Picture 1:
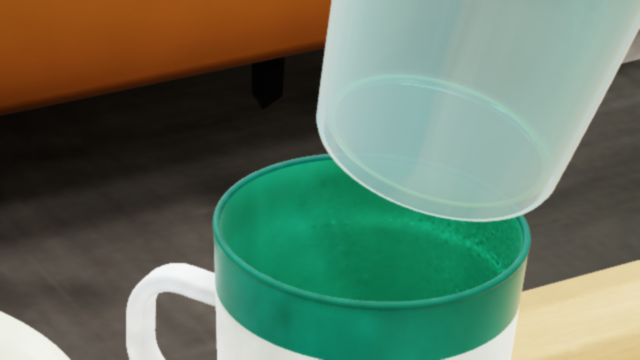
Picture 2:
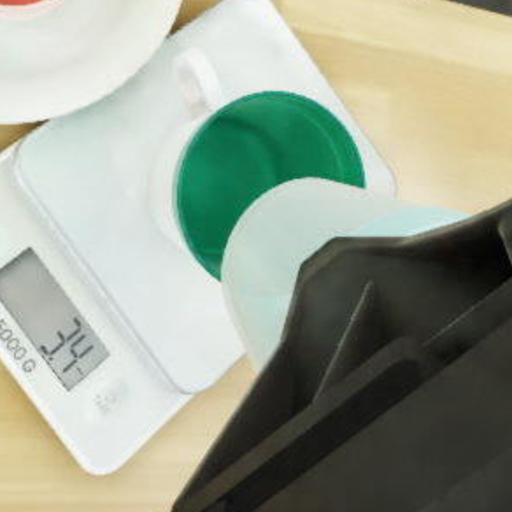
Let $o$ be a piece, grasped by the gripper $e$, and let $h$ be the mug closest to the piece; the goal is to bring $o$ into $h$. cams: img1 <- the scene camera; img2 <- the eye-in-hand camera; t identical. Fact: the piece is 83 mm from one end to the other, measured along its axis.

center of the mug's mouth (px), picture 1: (371,223)
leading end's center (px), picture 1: (435,149)
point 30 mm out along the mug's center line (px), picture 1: (379,109)
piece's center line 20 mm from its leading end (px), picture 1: (459,75)
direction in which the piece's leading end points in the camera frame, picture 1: [-0.24, 0.80, 0.54]
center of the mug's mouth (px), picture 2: (276,190)
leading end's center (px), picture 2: (299,260)
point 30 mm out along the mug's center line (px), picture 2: (305,194)
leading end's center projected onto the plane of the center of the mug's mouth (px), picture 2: (271,250)
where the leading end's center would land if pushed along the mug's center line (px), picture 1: (426,262)

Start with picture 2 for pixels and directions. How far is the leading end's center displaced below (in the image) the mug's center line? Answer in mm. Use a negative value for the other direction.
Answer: 21.1

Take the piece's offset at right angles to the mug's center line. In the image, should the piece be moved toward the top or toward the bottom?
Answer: Top

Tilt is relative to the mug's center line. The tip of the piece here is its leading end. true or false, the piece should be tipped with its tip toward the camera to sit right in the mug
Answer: false

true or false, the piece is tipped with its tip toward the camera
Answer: true

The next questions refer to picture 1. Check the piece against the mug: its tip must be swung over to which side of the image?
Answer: Right

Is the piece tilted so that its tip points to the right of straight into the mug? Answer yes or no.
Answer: no
